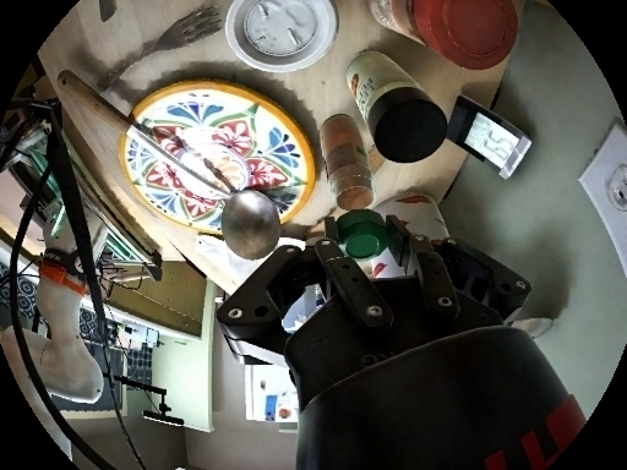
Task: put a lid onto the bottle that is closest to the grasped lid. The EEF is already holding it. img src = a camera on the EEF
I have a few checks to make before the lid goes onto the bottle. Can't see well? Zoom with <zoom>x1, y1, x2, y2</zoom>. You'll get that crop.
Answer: <zoom>300, 140, 430, 270</zoom>
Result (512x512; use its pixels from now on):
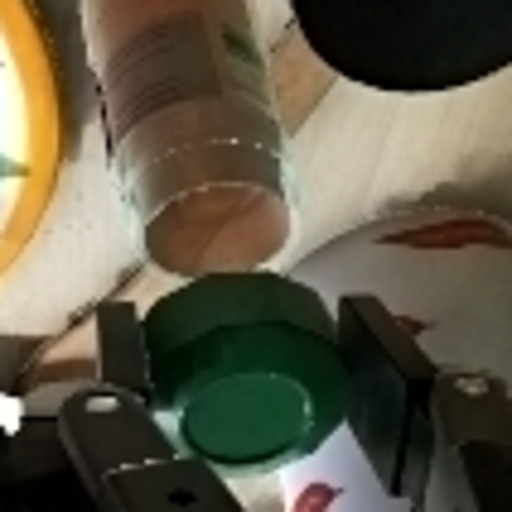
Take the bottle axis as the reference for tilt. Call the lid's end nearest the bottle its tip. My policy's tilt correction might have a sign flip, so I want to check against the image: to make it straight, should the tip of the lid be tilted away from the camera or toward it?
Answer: The tip should be tilted toward the camera.
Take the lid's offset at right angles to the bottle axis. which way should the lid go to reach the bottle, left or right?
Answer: right
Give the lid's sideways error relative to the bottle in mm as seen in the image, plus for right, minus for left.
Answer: -2 mm
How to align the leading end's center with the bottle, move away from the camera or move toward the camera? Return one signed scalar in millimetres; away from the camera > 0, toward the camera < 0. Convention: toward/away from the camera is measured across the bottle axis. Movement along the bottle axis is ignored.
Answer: -2
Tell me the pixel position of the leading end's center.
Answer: [232, 355]
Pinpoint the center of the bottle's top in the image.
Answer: [219, 238]
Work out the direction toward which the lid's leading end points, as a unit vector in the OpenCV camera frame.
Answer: [-0.02, -0.68, 0.73]
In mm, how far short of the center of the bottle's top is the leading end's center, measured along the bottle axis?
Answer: 26 mm
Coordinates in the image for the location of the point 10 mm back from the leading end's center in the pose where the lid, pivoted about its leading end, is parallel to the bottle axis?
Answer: [240, 401]
